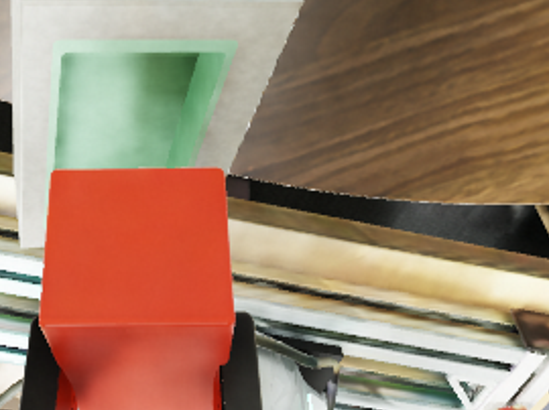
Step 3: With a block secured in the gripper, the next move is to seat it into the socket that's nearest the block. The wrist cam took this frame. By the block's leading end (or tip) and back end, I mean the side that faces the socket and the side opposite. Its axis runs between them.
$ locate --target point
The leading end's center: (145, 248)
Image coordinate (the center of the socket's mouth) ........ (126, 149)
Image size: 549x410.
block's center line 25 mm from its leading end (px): (144, 367)
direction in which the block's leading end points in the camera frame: [-0.01, -0.86, 0.51]
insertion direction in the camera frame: [-0.18, -0.86, 0.47]
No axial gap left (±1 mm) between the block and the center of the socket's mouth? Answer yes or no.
no
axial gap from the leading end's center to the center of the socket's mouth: 24.8 mm
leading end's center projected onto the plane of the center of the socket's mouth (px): (127, 148)
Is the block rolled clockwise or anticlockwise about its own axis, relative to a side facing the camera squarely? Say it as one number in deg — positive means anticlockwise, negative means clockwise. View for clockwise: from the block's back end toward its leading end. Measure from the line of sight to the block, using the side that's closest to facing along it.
+3
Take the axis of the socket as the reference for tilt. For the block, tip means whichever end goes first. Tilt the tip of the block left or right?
Left
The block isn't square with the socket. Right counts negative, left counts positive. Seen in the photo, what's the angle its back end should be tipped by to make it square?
-10°
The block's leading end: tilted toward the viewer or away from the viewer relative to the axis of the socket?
away
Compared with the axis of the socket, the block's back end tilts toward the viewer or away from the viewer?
toward
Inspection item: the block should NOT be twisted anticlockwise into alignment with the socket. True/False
True
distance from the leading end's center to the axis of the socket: 0.2 mm
